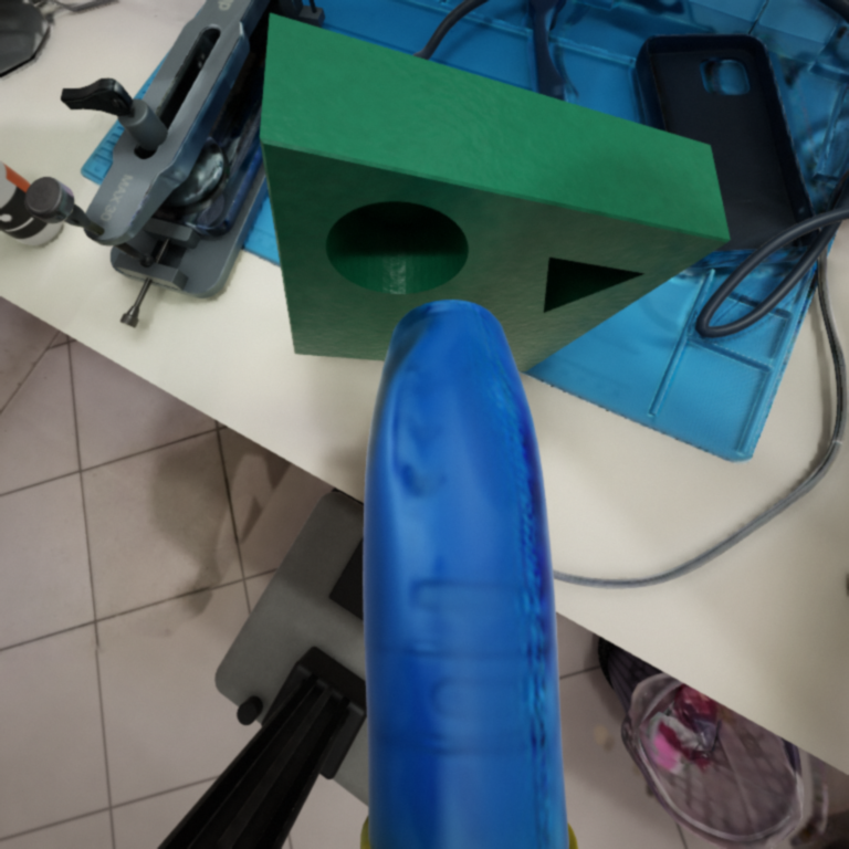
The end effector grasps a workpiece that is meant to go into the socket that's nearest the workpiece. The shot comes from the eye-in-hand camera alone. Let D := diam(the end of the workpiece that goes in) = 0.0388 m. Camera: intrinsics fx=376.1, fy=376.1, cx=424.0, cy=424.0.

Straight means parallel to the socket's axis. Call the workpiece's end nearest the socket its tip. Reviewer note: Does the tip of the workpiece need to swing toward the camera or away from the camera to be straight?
The tip needs to swing 10.2° toward the camera.
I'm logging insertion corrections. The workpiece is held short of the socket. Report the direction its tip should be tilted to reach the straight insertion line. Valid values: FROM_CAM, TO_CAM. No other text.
TO_CAM
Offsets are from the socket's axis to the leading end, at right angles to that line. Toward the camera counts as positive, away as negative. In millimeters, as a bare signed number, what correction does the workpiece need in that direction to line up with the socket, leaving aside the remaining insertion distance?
1.8
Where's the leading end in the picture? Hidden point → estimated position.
(446, 331)
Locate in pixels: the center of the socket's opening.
(398, 256)
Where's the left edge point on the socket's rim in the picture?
(328, 257)
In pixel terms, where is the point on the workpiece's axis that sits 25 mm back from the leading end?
(450, 413)
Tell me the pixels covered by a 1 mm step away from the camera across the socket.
2.3
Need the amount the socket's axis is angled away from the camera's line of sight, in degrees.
54.3
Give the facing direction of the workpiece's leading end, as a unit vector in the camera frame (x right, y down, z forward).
[-0.01, -0.93, 0.37]
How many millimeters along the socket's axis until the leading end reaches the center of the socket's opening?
22.3 mm
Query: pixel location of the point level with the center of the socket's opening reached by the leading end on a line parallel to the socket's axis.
(444, 259)
